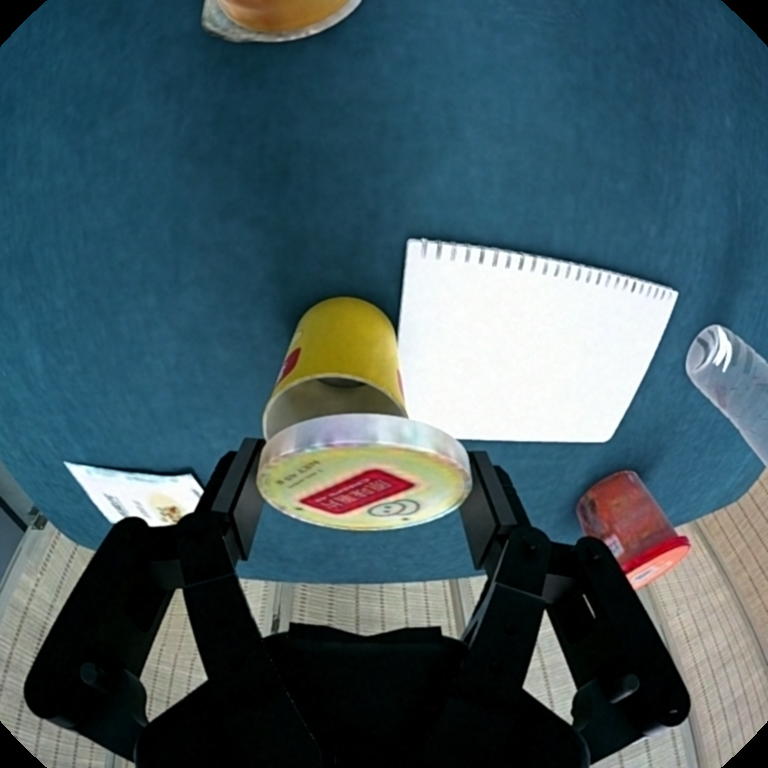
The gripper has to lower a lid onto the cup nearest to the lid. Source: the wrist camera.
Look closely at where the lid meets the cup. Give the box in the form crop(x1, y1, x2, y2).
crop(200, 180, 650, 630)
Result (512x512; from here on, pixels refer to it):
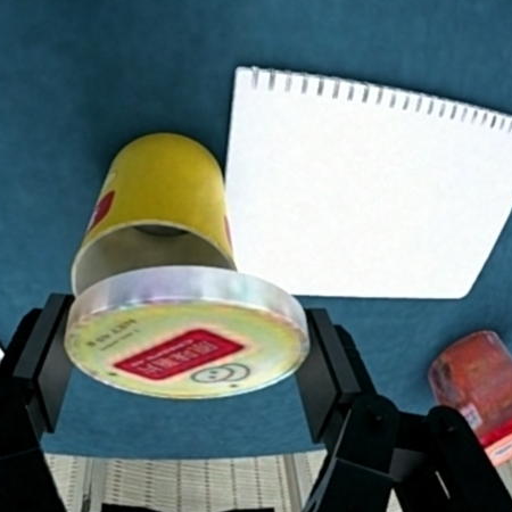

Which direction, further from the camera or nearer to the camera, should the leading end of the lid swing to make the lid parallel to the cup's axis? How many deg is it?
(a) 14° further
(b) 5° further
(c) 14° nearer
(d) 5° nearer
a

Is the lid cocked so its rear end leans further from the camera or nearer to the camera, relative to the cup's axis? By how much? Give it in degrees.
further, 14°

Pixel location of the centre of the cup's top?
(154, 291)

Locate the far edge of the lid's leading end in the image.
(181, 376)

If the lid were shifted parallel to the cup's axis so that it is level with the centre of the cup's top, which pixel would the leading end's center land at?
(187, 260)

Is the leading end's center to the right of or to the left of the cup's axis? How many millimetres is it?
right, 11.7 mm

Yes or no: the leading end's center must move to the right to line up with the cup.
no

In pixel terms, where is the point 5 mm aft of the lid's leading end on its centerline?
(187, 350)

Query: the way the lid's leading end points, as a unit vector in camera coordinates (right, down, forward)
[-0.02, -0.75, 0.66]

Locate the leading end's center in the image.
(187, 335)

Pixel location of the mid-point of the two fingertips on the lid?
(187, 325)

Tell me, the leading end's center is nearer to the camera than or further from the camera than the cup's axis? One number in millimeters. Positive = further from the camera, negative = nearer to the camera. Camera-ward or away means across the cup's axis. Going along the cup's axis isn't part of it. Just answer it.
-16.9

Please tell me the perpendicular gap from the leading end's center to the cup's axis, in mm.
20.6 mm
